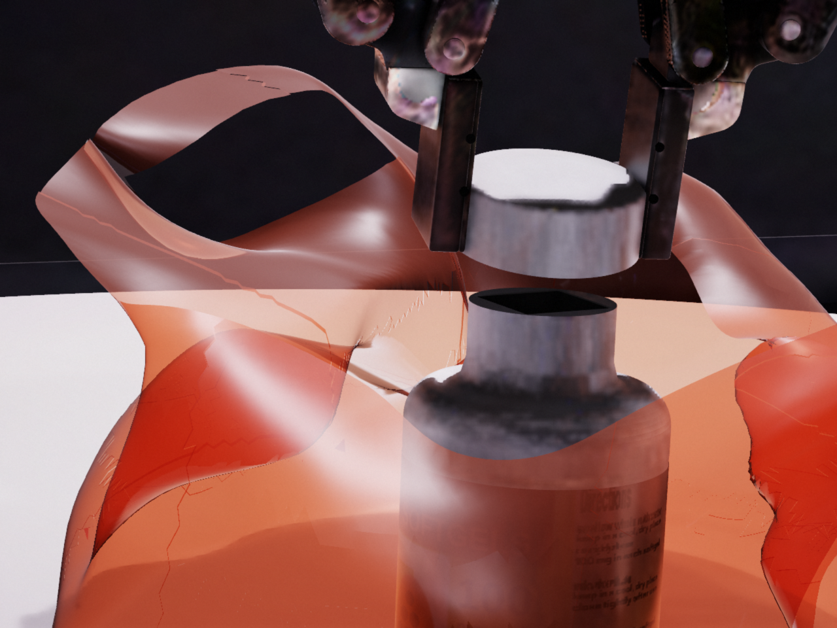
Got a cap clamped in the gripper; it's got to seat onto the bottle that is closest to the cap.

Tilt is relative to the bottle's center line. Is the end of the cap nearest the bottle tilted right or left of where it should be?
left

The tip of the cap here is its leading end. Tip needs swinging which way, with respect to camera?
Toward the camera.
